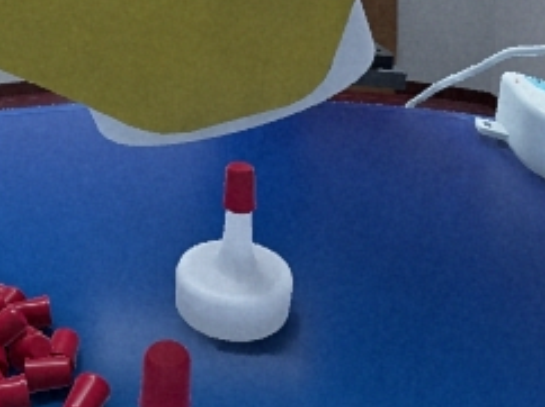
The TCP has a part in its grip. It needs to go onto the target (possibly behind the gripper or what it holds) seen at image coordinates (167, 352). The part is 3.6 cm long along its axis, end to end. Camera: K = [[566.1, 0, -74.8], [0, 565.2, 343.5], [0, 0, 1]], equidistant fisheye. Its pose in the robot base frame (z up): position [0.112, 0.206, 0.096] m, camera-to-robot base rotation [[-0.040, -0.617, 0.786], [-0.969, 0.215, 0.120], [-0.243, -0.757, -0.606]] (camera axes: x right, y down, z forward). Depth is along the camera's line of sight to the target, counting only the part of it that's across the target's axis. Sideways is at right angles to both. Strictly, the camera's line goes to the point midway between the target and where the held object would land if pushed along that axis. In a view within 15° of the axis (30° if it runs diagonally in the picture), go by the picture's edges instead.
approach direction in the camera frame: [0.24, 0.76, 0.61]
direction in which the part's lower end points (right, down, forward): [0.52, 0.74, 0.44]
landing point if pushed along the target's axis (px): [221, 356]

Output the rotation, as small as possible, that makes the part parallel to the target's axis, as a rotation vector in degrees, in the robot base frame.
[17, -7, 0]

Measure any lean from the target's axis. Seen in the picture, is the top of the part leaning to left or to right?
left

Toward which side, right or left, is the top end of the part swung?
left

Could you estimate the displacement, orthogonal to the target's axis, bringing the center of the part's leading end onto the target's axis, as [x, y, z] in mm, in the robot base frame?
[3.2, 7.3, 0.0]

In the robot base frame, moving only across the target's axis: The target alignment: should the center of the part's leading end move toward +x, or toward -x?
+x

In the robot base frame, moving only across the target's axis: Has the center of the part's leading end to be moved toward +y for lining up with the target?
yes
